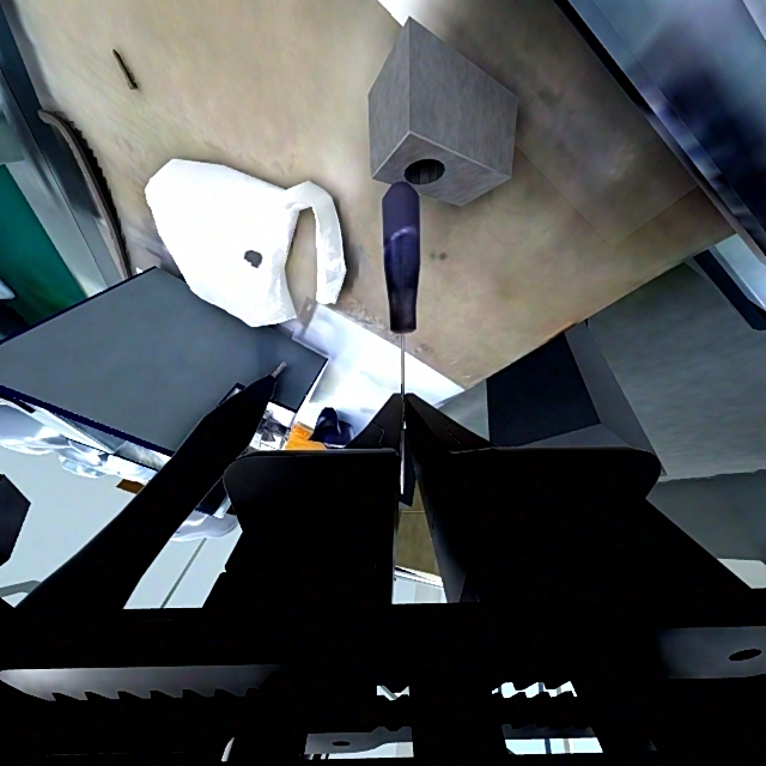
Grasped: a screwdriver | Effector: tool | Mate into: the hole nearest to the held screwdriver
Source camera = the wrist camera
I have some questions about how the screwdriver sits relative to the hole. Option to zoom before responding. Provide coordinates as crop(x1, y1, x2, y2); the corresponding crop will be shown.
crop(280, 110, 500, 330)
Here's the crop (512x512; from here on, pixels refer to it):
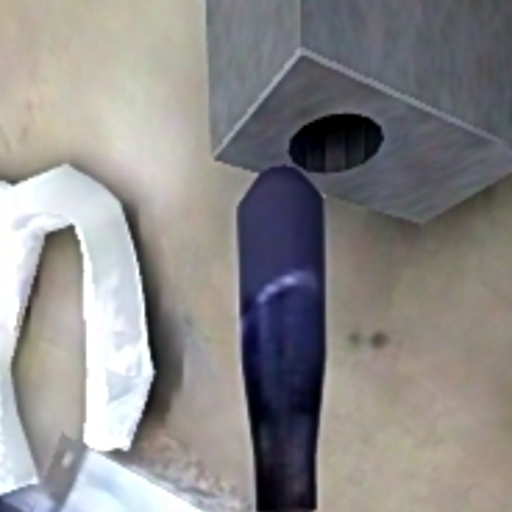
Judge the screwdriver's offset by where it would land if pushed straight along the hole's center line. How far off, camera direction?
3.5 mm too close to the camera.
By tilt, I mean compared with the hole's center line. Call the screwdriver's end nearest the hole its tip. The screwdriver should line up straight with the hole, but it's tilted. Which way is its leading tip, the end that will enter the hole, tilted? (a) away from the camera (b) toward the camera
a
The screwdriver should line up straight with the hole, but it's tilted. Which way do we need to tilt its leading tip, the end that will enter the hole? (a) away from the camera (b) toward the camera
b
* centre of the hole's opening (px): (335, 146)
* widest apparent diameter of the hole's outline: 96 px
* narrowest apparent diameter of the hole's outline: 57 px
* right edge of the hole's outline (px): (383, 140)
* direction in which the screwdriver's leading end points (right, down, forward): [-0.03, -0.99, -0.16]
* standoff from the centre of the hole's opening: 6.6 mm
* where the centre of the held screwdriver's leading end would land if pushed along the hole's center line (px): (279, 139)
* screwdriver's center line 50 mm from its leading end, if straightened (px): (283, 481)
